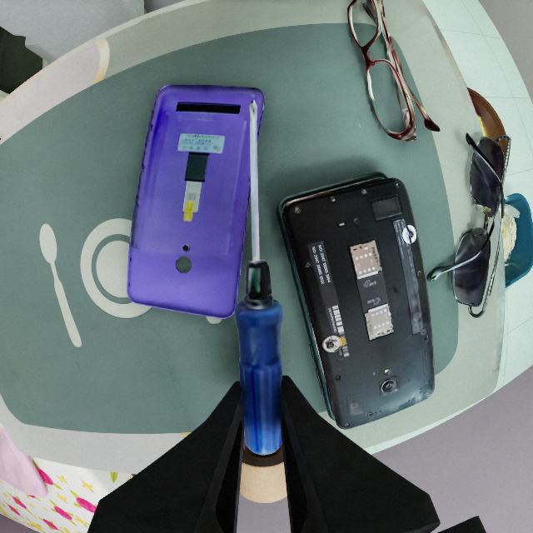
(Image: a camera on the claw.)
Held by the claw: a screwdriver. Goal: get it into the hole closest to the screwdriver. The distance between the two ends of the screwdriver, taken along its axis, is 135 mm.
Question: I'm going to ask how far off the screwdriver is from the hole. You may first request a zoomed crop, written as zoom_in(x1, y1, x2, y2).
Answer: zoom_in(150, 283, 400, 533)
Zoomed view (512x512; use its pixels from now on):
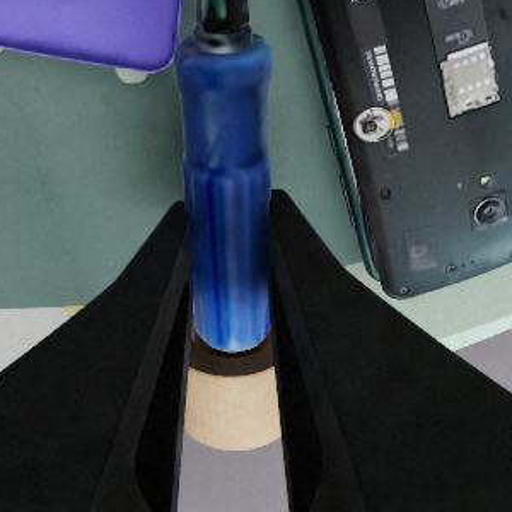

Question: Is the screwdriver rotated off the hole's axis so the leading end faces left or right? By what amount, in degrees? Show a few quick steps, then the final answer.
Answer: Leading end at (233, 331)
50 mm back along its center line: (225, 144)
If it were straight, that would be at (225, 134)
The difference has a component of 0.2 px left
At about 5.68 px/mm, that's 0.2 / 5.68 = 0.0 mm
Its tail end leans asin(0.0 / 50) = 0° that way
Answer: 0 degrees

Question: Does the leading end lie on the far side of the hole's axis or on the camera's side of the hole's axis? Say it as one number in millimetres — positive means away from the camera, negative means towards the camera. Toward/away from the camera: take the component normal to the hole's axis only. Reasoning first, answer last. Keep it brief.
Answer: Leading end at (233, 331), hole at (232, 328)
Gap along the axis ≈ 11.5 mm
Pushed straight in, it lands at (234, 363)
Its miss has a component of 35.3 px towards the camera
Scale that way ≈ 2.85 px/mm
Offset = 35.3 / 2.85 = 12.4 mm
Answer: -12.4

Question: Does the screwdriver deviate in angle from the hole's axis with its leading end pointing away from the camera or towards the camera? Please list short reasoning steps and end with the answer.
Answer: Leading end at (233, 331)
50 mm back along its center line: (225, 144)
If it were straight, that would be at (225, 134)
The difference has a component of 9.6 px towards the camera
At about 2.45 px/mm, that's 9.6 / 2.45 = 3.9 mm
Its tail end leans asin(3.9 / 50) = 4° that way, so its leading end points away from the camera
Answer: away

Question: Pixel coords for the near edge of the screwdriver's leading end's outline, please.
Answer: (234, 355)

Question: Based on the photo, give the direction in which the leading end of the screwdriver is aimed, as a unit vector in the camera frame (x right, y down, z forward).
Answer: [0.02, 0.97, 0.23]
